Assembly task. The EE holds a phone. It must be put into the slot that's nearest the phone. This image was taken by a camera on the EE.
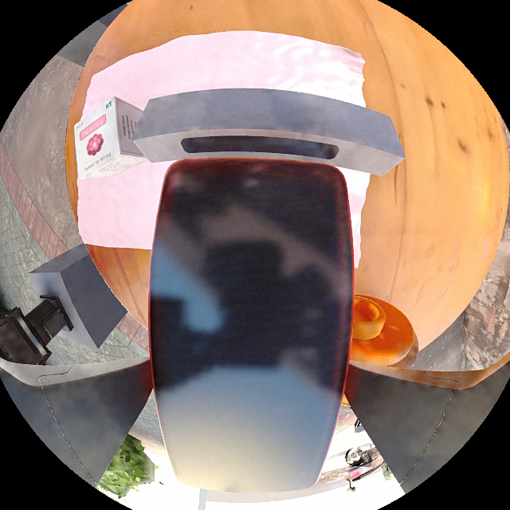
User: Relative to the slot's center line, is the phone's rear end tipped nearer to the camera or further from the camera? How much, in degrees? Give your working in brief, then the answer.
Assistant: If it were straight, the phone would be seen about 57° from end-on
It's seen about 54° from end-on
Its rear end leans 57 - 54 = 3° nearer to the camera, so its leading end points further from the camera
=> Nearer, 3°
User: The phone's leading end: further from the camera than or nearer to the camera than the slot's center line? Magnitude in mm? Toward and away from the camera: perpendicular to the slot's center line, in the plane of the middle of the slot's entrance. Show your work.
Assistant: Leading end at (256, 161), slot at (260, 144)
Gap along the axis ≈ 13.8 mm
Pushed straight in, it lands at (257, 138)
Its miss has a component of 6.5 px nearer to the camera
Scale that way ≈ 1.26 px/mm
Offset = 6.5 / 1.26 = 5.2 mm
=> Nearer, 5.2 mm
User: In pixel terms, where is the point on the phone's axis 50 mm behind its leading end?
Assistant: (252, 279)
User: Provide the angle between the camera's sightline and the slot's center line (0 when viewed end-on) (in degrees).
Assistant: 52°
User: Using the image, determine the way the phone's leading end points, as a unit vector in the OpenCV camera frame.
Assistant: [0.03, -0.99, 0.16]
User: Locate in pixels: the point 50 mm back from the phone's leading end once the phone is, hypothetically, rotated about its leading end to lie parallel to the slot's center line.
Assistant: (252, 279)
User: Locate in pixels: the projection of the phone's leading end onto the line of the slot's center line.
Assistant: (259, 167)
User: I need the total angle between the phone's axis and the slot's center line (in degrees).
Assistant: 3°
